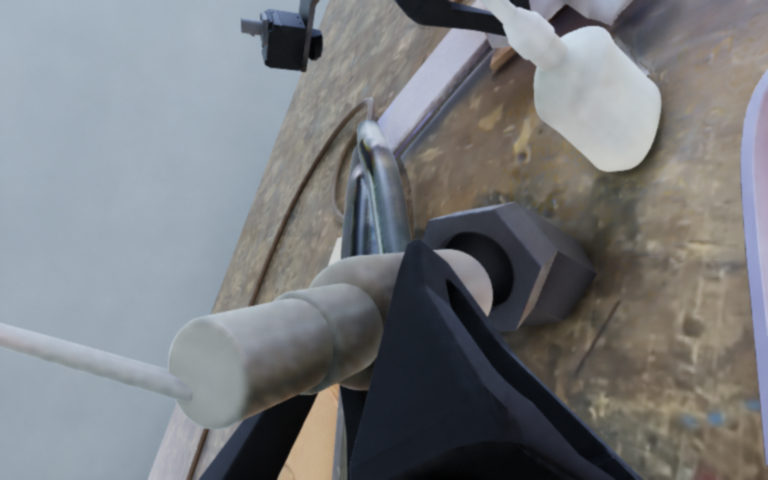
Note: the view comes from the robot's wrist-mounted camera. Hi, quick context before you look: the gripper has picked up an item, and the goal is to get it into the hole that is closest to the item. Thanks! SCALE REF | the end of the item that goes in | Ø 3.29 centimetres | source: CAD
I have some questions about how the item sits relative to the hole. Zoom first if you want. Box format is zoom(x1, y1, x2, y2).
zoom(200, 90, 590, 480)
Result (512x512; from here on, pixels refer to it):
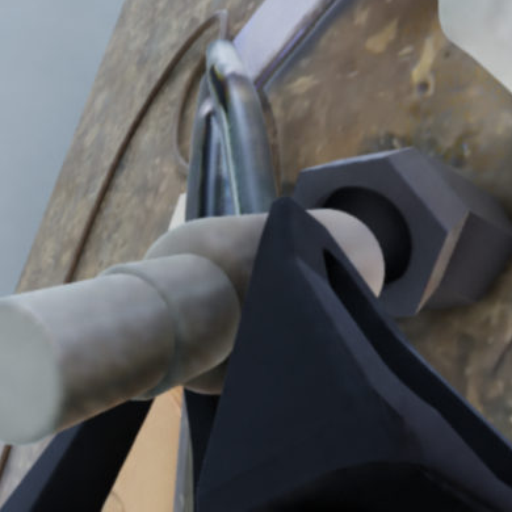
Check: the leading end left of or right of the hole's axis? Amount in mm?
Left, 4 mm
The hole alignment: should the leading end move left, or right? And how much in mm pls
Right, 4 mm
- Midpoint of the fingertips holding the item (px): (239, 257)
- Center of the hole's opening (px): (354, 241)
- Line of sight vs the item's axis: 20°
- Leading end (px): (329, 266)
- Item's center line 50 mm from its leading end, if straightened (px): (244, 324)
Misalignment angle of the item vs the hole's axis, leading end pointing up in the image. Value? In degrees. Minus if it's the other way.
-9
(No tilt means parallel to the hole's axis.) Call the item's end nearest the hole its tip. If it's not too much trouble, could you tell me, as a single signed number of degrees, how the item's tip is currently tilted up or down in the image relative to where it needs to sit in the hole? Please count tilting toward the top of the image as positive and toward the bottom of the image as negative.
-9°
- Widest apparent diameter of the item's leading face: 114 px
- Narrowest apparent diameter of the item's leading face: 106 px
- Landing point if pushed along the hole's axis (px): (343, 256)
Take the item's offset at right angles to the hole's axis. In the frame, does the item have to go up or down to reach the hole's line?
It has to go up in the frame.
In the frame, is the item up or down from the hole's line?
It's down from the line in the frame.
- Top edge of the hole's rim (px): (356, 186)
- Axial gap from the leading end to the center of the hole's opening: 12 mm
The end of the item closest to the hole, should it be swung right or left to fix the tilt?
It should be swung right.
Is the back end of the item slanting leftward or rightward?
It slants rightward.
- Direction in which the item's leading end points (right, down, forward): [0.45, 0.00, 0.89]
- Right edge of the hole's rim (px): (411, 249)
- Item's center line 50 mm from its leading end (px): (254, 290)
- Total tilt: 9°
